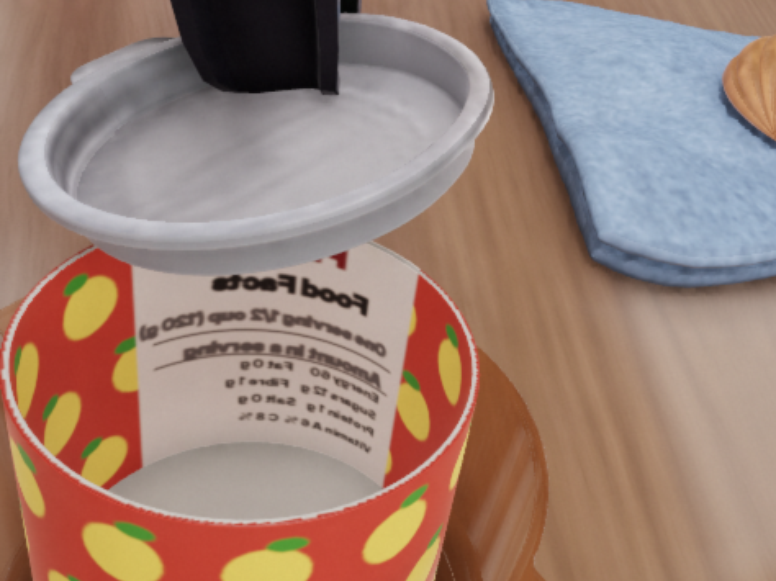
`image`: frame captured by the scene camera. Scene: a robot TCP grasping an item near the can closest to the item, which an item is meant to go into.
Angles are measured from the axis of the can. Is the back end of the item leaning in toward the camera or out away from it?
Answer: away
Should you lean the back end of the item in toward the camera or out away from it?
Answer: toward
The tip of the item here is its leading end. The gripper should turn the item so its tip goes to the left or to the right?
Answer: So the tip goes to the left.
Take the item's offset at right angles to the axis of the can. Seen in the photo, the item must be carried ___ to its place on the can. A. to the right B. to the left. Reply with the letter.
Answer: B
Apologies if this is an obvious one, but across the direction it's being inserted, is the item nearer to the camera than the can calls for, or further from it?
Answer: further
